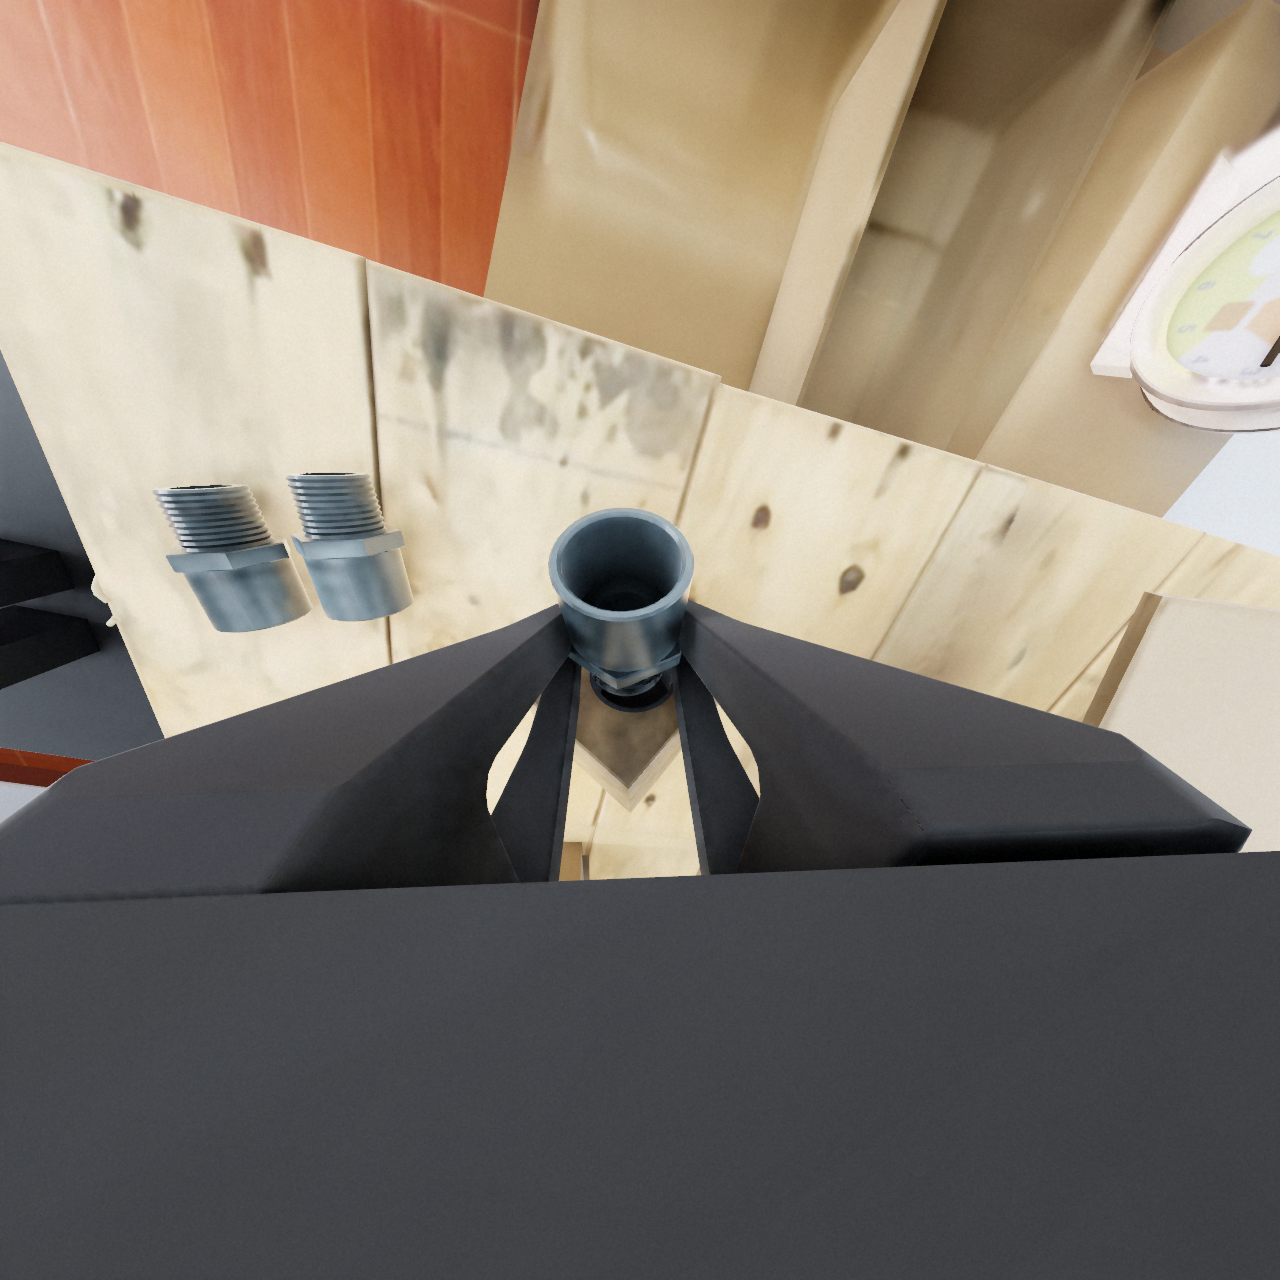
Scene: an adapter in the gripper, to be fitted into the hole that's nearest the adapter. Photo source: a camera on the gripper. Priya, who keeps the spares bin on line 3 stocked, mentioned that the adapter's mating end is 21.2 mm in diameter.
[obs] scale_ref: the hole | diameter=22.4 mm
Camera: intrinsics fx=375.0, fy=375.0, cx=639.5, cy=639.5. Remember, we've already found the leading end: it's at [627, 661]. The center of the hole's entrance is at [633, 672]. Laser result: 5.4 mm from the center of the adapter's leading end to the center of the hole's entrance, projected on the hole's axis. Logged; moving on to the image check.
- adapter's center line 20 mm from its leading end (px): [625, 623]
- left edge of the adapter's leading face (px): [589, 662]
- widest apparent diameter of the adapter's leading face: 75 px
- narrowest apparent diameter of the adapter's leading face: 68 px
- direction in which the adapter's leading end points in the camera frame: [-0.01, 0.48, 0.88]
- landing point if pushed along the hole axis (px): [627, 672]
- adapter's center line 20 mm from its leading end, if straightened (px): [624, 611]
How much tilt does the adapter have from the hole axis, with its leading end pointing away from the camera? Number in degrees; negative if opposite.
10
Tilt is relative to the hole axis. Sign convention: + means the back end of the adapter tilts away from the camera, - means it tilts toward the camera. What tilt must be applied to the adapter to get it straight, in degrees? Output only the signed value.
+10
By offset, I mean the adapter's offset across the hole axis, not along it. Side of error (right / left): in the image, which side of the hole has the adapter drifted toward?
Left
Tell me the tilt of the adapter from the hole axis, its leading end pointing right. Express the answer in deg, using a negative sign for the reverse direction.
0
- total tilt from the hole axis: 10°
